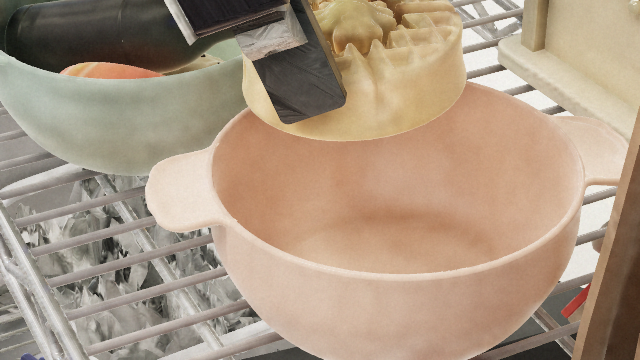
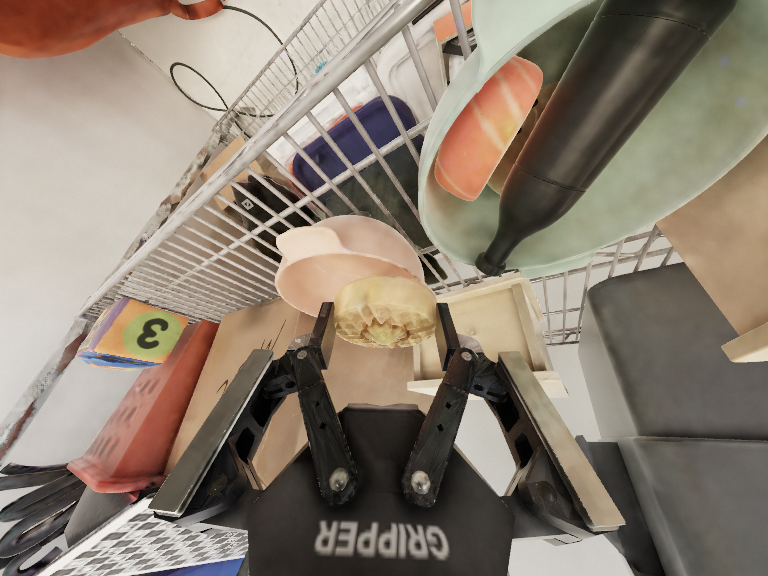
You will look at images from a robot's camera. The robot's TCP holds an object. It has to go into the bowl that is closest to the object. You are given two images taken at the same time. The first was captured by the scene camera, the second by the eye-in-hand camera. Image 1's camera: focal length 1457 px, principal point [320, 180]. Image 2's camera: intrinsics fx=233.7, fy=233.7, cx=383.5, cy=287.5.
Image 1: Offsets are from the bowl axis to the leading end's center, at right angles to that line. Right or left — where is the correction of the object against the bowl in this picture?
Right
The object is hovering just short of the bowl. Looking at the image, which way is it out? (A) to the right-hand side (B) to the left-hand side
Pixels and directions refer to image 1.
B
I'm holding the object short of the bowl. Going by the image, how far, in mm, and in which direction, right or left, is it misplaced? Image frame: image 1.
13 mm, left
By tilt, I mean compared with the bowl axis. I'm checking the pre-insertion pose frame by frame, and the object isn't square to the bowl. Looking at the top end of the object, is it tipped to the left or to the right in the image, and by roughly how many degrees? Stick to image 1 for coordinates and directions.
To the left, about 4.2°
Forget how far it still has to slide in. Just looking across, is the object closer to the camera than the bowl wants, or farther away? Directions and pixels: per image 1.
farther away
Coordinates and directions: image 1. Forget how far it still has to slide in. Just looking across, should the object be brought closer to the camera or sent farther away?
closer
